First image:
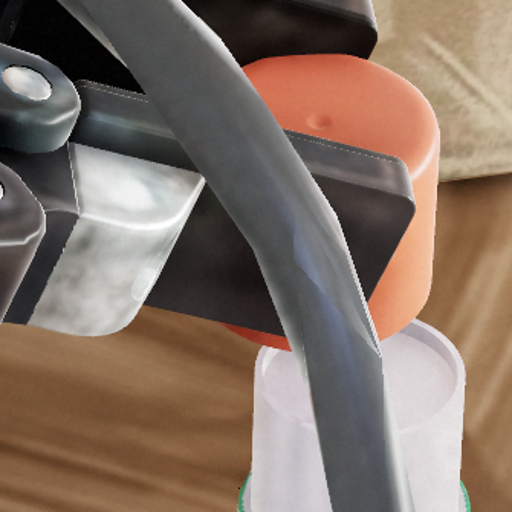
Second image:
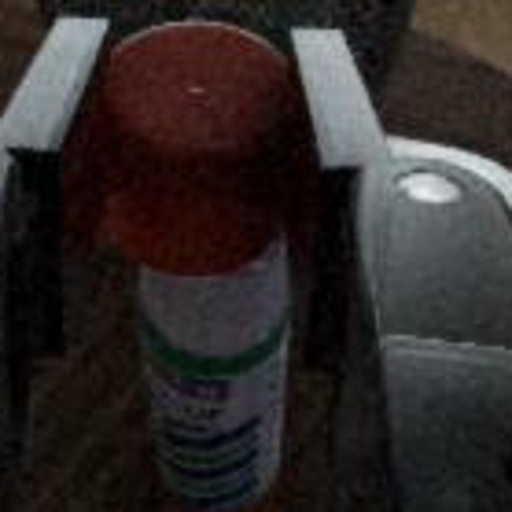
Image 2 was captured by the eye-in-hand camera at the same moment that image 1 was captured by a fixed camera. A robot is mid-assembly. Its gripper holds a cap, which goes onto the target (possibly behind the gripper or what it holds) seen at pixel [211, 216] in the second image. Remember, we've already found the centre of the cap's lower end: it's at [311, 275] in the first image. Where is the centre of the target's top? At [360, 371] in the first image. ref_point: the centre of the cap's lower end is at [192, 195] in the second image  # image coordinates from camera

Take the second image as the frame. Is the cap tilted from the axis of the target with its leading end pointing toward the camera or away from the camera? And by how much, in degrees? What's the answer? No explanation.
0 degrees
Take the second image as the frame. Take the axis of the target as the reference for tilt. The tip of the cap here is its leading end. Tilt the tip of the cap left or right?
Right
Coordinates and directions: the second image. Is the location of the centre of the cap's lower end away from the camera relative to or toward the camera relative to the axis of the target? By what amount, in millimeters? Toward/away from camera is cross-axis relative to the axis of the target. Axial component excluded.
Toward, 5.4 mm
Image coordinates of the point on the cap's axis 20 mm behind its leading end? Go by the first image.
[318, 132]
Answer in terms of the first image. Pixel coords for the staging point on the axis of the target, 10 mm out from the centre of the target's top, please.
[363, 300]
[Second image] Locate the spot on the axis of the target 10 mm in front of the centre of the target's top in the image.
[209, 174]
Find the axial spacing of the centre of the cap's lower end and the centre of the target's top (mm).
12.2 mm
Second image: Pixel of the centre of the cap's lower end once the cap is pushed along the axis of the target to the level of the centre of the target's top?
[195, 247]
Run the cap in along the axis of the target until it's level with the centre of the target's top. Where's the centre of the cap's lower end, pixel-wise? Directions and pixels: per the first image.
[308, 362]
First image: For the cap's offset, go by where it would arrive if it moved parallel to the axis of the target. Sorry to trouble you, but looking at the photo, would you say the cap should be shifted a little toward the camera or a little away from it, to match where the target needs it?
toward
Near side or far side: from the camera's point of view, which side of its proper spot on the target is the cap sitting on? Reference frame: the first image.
Far side
